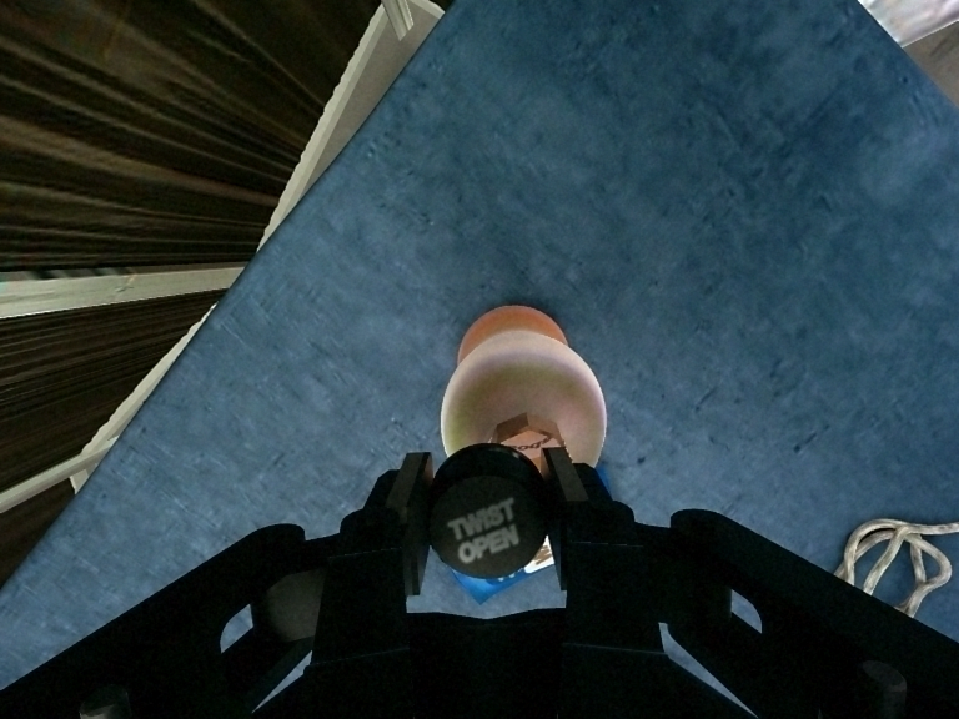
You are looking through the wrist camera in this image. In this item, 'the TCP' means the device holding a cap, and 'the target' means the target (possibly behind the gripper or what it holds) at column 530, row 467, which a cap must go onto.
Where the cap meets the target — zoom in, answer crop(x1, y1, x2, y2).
crop(370, 360, 640, 630)
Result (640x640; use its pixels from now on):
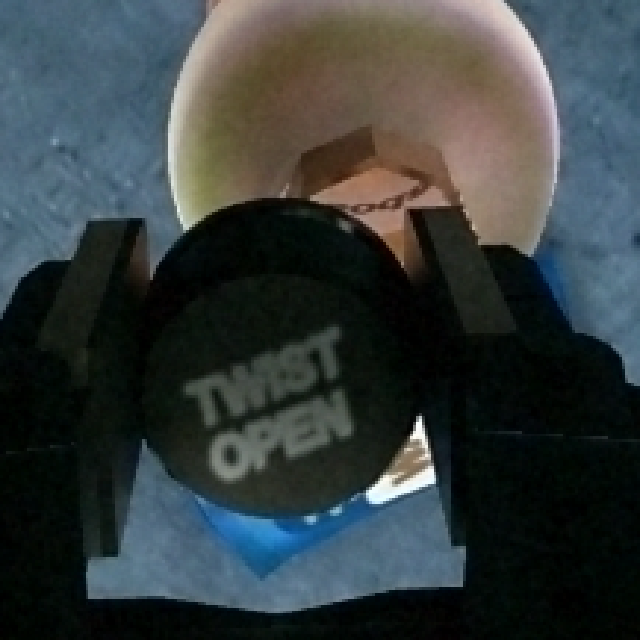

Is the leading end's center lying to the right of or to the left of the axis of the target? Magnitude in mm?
left, 13 mm

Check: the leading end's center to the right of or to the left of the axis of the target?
left
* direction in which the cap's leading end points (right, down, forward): [0.01, -0.22, 0.97]

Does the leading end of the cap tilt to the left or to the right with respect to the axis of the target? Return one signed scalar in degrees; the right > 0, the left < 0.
0

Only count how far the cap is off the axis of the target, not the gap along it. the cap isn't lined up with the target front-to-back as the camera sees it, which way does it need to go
forward, toward the camera

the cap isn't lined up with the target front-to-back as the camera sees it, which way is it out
back, away from the camera
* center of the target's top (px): (379, 255)
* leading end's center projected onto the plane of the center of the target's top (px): (279, 272)
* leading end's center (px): (279, 324)
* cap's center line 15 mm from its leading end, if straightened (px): (279, 387)
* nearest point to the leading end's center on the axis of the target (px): (389, 305)

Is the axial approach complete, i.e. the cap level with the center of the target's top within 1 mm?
no
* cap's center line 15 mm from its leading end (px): (280, 390)
